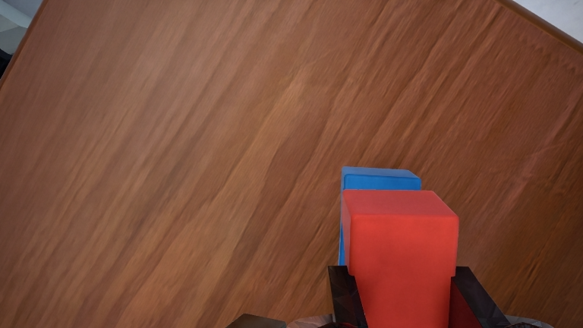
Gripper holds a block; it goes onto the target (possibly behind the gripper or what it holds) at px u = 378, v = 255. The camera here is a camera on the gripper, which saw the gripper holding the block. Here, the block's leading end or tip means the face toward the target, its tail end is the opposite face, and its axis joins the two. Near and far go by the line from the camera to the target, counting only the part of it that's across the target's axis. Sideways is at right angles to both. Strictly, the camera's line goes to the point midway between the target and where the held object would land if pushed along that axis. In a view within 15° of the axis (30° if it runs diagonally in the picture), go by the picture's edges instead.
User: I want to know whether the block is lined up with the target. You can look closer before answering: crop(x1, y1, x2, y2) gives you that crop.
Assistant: crop(220, 58, 490, 328)
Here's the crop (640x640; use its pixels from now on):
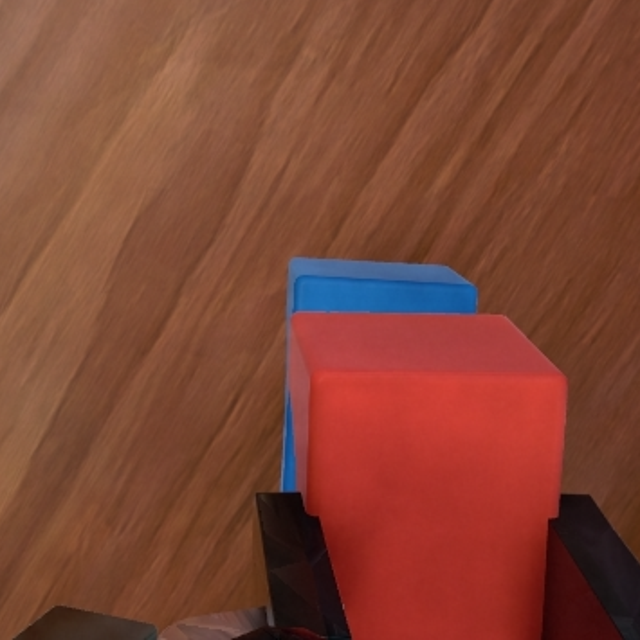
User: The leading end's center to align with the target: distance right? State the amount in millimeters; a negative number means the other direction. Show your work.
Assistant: Leading end at (388, 520), target at (375, 468)
Gap along the axis ≈ 26.4 mm
Pushed straight on, it lands at (370, 470)
Its miss has a component of 5.2 px left
Scale that way ≈ 6.34 px/mm
Offset = 5.2 / 6.34 = 0.8 mm
Final answer: 0.8
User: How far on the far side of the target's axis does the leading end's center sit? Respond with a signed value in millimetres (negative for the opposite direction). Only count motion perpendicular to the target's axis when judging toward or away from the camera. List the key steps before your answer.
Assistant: Leading end at (388, 520), target at (375, 468)
Gap along the axis ≈ 26.4 mm
Pushed straight on, it lands at (370, 470)
Its miss has a component of 0.4 px to the far side
Scale that way ≈ 6.18 px/mm
Offset = 0.4 / 6.18 = 0.1 mm
Final answer: 0.1
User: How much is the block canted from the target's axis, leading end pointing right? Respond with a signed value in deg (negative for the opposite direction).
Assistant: -1
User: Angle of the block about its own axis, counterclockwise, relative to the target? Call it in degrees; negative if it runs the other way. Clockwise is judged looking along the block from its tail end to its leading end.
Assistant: 2
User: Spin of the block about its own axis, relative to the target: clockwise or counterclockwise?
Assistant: counterclockwise
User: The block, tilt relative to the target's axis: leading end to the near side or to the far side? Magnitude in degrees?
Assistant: 6° to the near side
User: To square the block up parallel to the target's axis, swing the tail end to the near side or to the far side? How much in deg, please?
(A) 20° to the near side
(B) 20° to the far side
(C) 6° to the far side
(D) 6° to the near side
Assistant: D
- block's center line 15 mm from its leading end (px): (406, 566)
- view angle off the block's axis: 24°
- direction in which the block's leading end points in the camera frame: [0.01, -0.20, 0.98]
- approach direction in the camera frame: [0.06, -0.10, 0.99]
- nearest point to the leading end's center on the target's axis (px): (394, 518)
